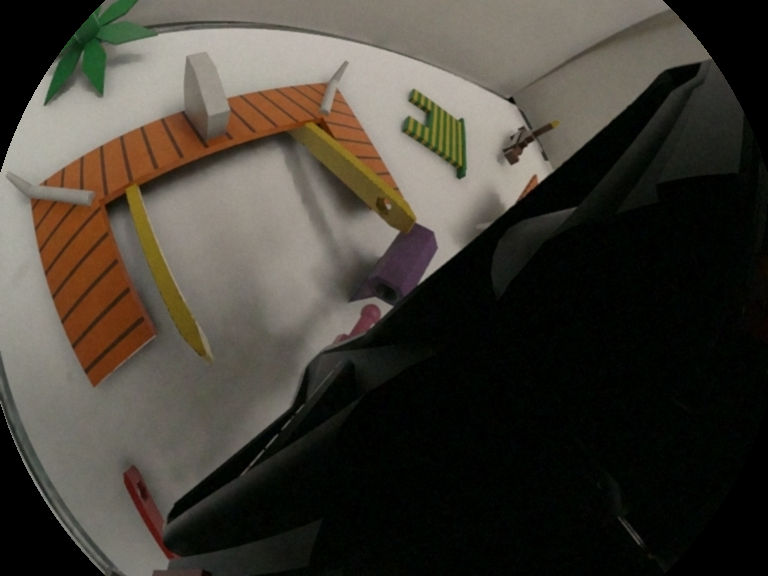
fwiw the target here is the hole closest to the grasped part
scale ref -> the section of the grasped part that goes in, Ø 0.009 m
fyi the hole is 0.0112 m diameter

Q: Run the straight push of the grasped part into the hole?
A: Not yet. Swing the grasped part's tail end 7° further from the camera, pivoting on its leading end. Shift the grasped part 6.8 mm nearer to the camera. Then slide it straight in.

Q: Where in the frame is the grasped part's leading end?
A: (375, 306)

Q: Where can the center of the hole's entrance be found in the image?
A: (385, 292)

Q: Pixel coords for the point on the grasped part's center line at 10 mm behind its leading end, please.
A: (364, 323)

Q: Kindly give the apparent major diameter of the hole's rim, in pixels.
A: 26 px

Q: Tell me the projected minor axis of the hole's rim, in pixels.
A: 13 px

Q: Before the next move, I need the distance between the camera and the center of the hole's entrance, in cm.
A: 11.6 cm

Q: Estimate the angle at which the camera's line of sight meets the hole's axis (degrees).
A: 62°

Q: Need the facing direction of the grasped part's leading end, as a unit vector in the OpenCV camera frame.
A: [0.44, -0.68, 0.59]

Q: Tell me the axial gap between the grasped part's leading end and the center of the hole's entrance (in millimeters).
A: 5.1 mm

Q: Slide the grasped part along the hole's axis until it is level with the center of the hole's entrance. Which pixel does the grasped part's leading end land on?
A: (381, 297)
